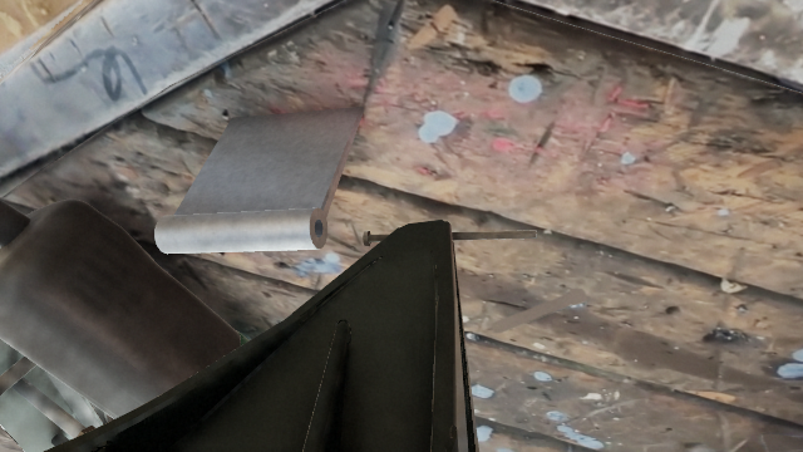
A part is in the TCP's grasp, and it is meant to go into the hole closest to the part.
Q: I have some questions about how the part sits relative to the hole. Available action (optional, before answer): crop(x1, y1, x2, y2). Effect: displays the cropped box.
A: crop(240, 70, 500, 330)
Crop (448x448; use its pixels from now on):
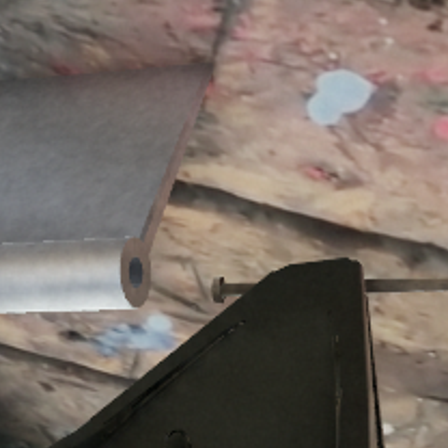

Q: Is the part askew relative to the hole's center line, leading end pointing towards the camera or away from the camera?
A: Towards

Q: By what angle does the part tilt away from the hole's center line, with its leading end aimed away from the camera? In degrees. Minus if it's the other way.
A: -6

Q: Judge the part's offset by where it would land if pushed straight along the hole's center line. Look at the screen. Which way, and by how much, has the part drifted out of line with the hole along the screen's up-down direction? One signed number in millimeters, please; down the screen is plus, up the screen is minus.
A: +3 mm

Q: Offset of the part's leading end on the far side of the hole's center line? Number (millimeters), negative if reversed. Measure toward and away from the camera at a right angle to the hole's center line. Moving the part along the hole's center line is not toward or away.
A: -3

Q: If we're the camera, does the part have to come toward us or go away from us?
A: away from us

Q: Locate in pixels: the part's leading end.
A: (215, 290)

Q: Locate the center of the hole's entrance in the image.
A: (136, 272)

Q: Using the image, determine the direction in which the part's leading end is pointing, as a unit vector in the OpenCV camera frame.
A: [-0.97, 0.03, 0.23]

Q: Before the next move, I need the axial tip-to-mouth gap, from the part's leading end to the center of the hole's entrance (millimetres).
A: 14

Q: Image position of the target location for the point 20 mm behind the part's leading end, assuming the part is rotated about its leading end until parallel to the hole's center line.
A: (349, 285)

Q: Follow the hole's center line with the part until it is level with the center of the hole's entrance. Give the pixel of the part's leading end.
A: (127, 293)
